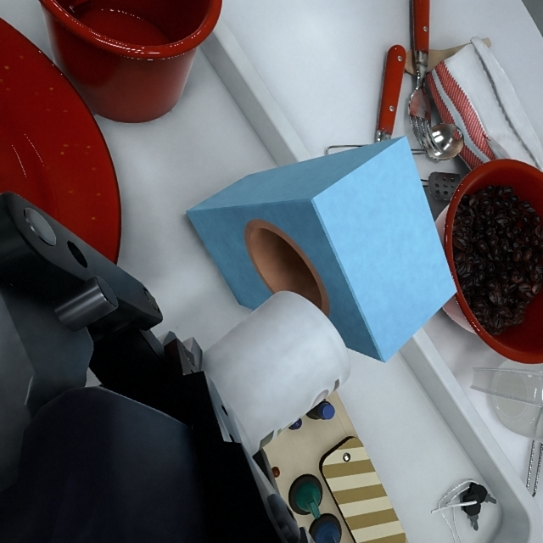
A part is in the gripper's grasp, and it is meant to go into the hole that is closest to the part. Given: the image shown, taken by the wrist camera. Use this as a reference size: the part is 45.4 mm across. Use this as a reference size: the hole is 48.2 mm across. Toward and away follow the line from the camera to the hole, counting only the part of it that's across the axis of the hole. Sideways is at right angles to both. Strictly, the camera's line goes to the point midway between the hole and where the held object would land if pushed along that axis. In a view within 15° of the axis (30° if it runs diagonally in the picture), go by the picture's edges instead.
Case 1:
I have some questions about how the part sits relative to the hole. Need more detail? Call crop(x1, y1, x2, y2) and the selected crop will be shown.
crop(190, 200, 510, 520)
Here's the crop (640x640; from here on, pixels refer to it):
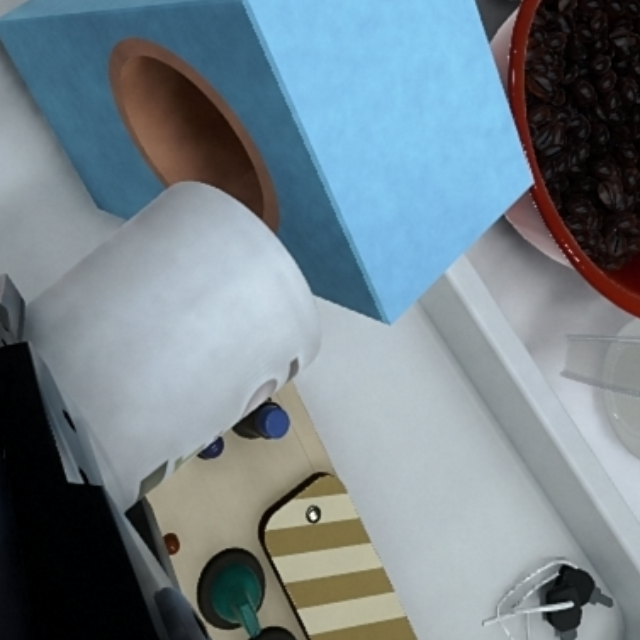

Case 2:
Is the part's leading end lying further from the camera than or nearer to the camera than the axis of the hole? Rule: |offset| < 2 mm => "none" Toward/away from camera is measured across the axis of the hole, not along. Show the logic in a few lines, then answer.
Leading end at (235, 275), hole at (187, 146)
Gap along the axis ≈ 14.2 mm
Pushed straight in, it lands at (283, 234)
Its miss has a component of 19.3 px nearer to the camera
Scale that way ≈ 1.85 px/mm
Offset = 19.3 / 1.85 = 10.4 mm
=> Nearer

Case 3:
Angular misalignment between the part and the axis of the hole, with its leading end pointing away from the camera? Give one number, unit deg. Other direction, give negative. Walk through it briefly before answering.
Leading end at (235, 275)
30 mm back along its center line: (125, 364)
If it were straight, that would be at (124, 370)
The difference has a component of 3.6 px nearer to the camera
At about 1.03 px/mm, that's 3.6 / 1.03 = 3.5 mm
Its tail end leans asin(3.5 / 30) = 7° that way, so its leading end points further from the camera
=> +7

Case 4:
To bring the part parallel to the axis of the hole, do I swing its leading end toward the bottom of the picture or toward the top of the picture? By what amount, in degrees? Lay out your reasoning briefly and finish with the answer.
Leading end at (235, 275)
30 mm back along its center line: (125, 364)
If it were straight, that would be at (124, 370)
The difference has a component of 6.1 px toward the top of the picture
At about 5.34 px/mm, that's 6.1 / 5.34 = 1.1 mm
Its tail end leans asin(1.1 / 30) = 2° that way, so its leading end points toward the bottom of the picture
=> 2 degrees up
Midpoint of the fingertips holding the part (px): (33, 412)
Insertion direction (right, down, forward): [0.75, -0.55, 0.38]
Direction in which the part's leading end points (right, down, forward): [0.74, -0.48, 0.48]
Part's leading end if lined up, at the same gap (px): (140, 181)
